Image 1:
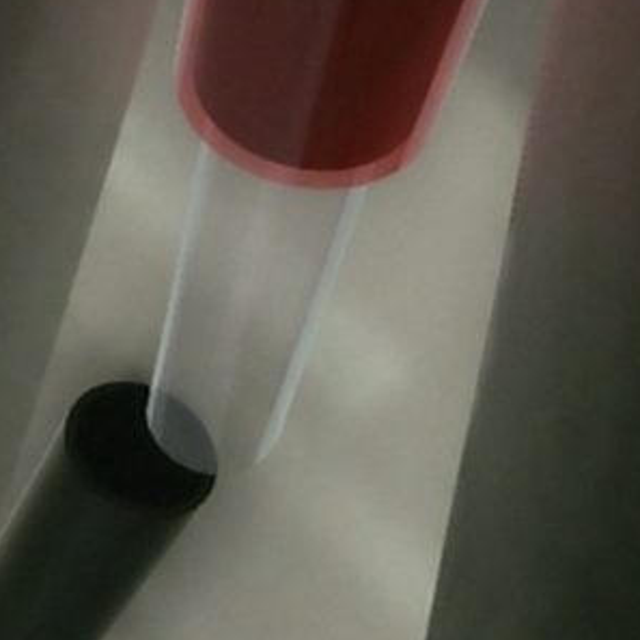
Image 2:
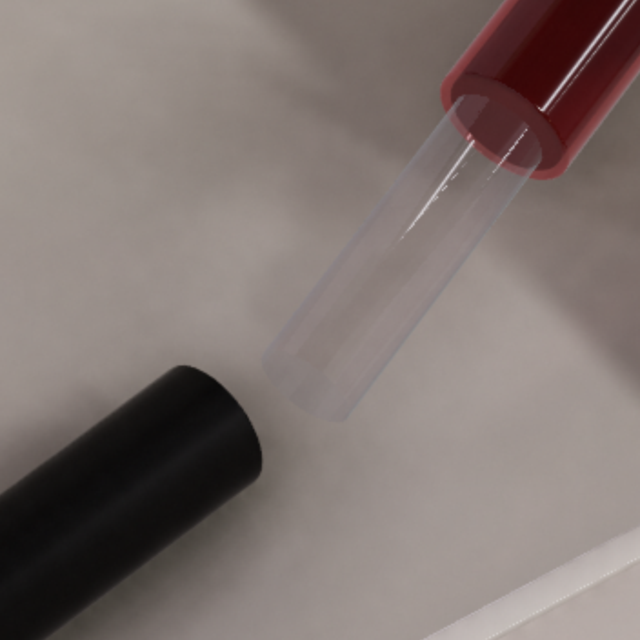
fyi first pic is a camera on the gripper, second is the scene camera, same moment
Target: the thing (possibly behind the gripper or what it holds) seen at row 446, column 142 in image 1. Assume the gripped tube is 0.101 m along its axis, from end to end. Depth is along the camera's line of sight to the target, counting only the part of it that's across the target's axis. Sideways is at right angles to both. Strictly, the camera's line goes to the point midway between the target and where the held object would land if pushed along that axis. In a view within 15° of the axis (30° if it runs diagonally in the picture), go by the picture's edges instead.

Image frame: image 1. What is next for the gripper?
Swing the gripped tube's rear end 10.1° right and 12.0° away from the camera, pivoting on its leading end. Move the gripped tube 3.3 mm left and 1.2 mm away from the camera. Then slide it straight in.
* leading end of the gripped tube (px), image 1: (213, 416)
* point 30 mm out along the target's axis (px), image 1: (303, 196)
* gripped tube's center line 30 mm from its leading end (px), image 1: (288, 153)
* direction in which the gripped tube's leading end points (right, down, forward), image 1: [-0.07, 0.53, 0.84]
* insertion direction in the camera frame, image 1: [-0.32, 0.58, 0.75]
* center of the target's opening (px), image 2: (213, 424)
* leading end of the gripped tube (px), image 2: (304, 386)
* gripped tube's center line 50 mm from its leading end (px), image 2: (586, 17)
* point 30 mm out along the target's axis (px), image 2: (430, 262)
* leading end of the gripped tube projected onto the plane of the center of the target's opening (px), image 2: (238, 436)
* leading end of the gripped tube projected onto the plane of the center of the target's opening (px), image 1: (170, 478)
